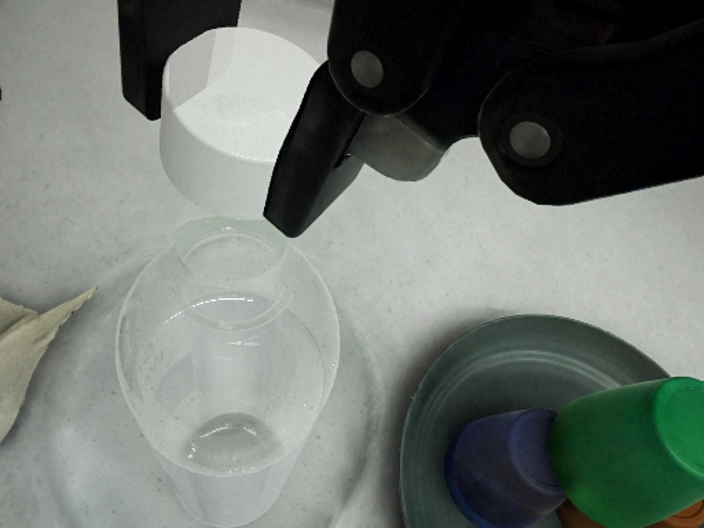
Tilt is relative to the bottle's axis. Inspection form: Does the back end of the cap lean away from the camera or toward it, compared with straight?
The back end leans 3° toward the camera.
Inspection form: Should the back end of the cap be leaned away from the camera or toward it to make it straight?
The back end should be leaned 3° away from the camera.
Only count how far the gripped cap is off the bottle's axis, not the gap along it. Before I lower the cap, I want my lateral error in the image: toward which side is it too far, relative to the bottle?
The right.
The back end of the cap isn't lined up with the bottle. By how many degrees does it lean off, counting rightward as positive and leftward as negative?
+7°
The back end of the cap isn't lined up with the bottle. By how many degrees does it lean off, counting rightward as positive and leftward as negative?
+7°
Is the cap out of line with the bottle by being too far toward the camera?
No
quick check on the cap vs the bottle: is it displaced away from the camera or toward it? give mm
away from the camera, 1.7 mm
